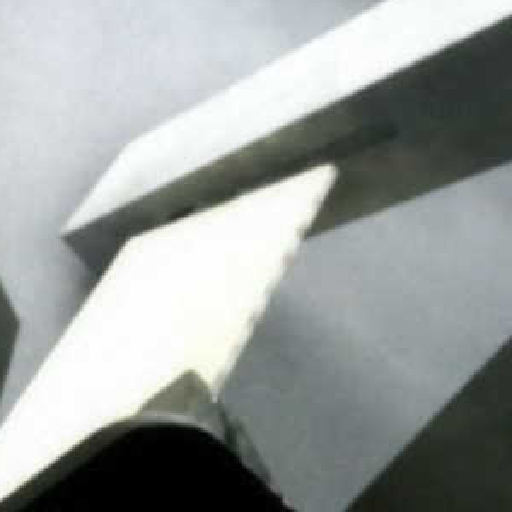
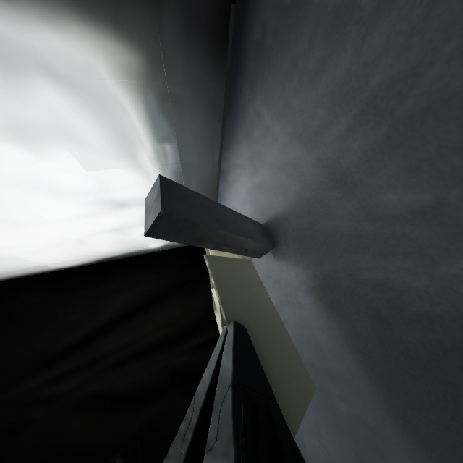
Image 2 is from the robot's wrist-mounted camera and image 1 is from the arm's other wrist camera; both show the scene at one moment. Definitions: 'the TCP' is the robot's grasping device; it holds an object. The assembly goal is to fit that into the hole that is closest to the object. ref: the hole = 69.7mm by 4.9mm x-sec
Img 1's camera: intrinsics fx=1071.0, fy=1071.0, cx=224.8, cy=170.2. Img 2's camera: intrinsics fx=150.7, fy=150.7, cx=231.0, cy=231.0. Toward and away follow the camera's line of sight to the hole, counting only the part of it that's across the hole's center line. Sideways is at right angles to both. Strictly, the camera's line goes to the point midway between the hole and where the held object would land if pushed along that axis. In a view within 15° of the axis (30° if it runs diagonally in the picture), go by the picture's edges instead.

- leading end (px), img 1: (224,208)
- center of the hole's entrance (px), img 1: (271,180)
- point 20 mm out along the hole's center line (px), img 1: (234,240)
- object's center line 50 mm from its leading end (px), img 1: (110,391)
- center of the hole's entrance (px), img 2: (226,245)
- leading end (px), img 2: (230,257)
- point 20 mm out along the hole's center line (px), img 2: (232,263)
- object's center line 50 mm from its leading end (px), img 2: (253,310)
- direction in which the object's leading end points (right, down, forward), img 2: [-0.37, -0.75, 0.55]
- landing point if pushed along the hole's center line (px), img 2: (227,248)
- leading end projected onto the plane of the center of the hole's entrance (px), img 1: (245,175)
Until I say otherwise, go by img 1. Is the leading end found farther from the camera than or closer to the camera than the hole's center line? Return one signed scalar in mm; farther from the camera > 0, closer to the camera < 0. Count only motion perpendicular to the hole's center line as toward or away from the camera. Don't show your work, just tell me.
3.3
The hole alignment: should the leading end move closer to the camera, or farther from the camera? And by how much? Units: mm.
closer, 3.3 mm
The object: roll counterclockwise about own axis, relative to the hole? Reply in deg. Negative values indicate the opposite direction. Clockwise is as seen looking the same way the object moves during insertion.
-1
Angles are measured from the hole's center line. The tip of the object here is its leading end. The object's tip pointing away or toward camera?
toward
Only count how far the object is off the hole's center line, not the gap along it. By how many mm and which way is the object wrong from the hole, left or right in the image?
5.4 mm left
